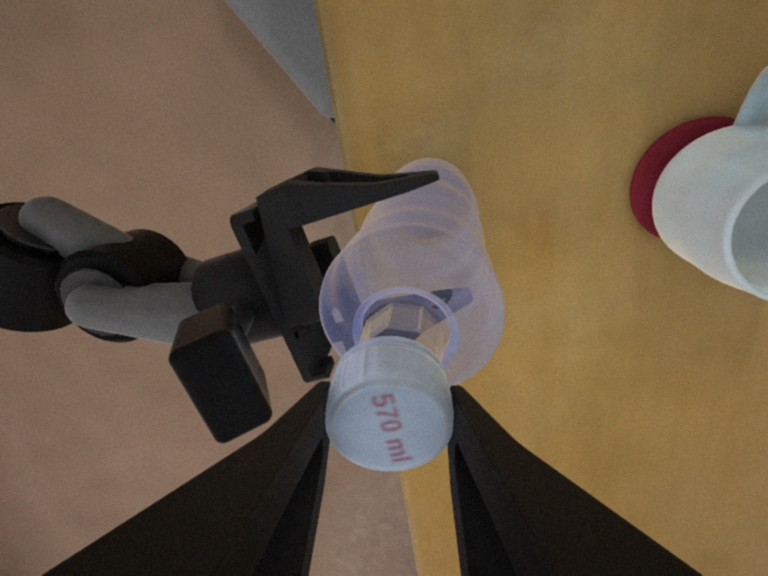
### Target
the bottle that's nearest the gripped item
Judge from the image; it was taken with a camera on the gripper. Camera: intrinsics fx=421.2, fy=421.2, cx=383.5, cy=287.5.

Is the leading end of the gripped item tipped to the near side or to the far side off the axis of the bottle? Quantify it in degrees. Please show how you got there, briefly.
If it were straight, the gripped item would be seen about 37° from end-on
It's seen about 40° from end-on
Its rear end leans 40 - 37 = 3° to the far side, so its leading end points to the near side
Final answer: 3 deg to the near side
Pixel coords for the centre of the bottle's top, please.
(399, 362)
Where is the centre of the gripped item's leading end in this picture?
(389, 381)
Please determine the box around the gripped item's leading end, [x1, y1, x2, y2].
[334, 334, 445, 422]
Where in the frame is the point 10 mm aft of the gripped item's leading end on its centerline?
(389, 405)
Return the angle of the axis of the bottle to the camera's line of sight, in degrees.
34
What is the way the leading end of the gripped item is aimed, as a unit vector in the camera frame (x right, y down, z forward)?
[0.02, -0.46, 0.89]
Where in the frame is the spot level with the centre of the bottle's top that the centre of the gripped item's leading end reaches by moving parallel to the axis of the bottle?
(393, 362)
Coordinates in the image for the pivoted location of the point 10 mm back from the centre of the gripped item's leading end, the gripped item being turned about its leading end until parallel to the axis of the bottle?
(385, 403)
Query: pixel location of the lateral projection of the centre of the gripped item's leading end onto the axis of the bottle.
(395, 381)
